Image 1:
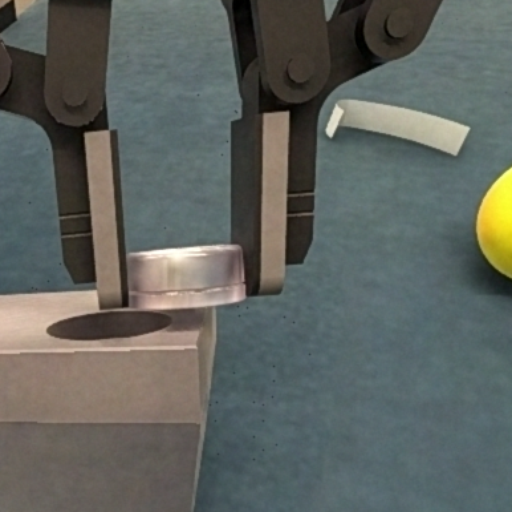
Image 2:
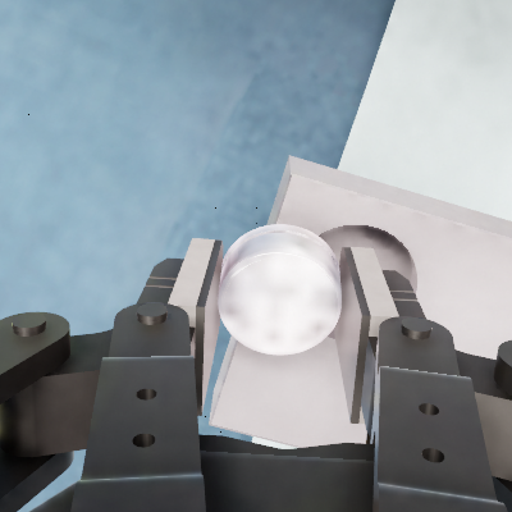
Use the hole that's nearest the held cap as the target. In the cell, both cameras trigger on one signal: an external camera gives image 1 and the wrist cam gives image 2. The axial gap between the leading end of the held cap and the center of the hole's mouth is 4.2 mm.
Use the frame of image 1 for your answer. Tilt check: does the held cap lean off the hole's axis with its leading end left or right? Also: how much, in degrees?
0°
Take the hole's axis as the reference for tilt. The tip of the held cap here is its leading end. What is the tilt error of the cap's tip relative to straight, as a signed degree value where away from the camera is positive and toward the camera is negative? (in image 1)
-6°
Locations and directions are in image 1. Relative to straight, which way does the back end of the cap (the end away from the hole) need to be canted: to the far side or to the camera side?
Camera side
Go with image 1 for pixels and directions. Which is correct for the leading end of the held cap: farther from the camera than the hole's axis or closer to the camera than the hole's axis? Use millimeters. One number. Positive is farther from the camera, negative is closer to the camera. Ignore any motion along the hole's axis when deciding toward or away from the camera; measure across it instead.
-1.2
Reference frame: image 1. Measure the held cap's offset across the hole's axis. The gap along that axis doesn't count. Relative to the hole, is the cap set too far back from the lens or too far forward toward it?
Too far forward toward the lens, 1.2 mm.
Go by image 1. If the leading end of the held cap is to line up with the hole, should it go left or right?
left
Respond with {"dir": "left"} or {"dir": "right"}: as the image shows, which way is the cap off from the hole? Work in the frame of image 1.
{"dir": "right"}
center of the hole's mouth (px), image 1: [108, 324]
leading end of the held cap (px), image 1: [183, 302]
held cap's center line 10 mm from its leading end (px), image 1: [181, 258]
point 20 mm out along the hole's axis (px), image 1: [102, 239]
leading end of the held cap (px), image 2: [280, 277]
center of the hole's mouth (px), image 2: [353, 284]
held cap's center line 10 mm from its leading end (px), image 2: [279, 301]
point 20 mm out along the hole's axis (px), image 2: [363, 324]
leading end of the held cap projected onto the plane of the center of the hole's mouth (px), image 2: [280, 270]
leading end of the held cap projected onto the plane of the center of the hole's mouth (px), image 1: [184, 320]
